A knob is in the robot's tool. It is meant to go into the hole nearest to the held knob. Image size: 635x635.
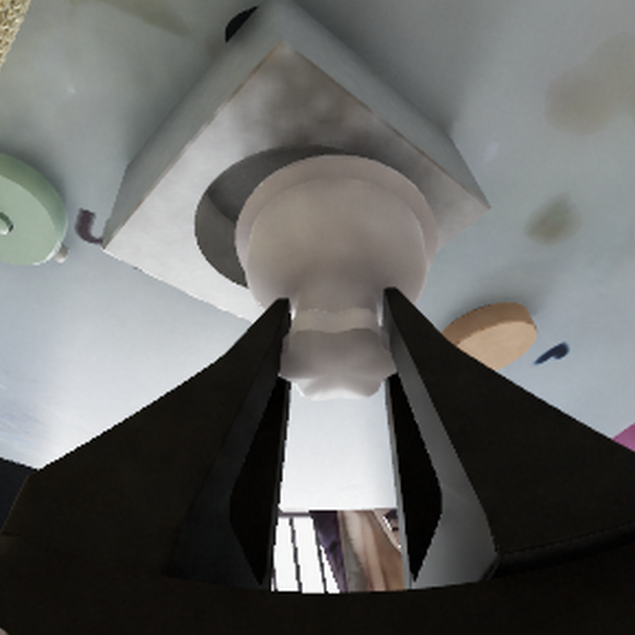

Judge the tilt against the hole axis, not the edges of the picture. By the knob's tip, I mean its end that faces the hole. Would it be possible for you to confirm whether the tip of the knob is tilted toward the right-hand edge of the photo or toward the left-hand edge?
It is tilted toward the right-hand edge.
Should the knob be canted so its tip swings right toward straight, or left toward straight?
Left
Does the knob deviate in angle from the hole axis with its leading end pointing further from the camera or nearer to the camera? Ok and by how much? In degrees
Further, 9 degrees
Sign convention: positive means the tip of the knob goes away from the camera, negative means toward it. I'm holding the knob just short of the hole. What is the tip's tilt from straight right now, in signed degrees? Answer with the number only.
9
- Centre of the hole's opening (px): (299, 231)
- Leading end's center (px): (336, 241)
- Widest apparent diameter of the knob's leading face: 196 px
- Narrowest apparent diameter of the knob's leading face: 155 px
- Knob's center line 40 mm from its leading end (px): (336, 359)
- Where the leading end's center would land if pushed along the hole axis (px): (333, 226)
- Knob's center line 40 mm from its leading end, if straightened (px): (363, 372)
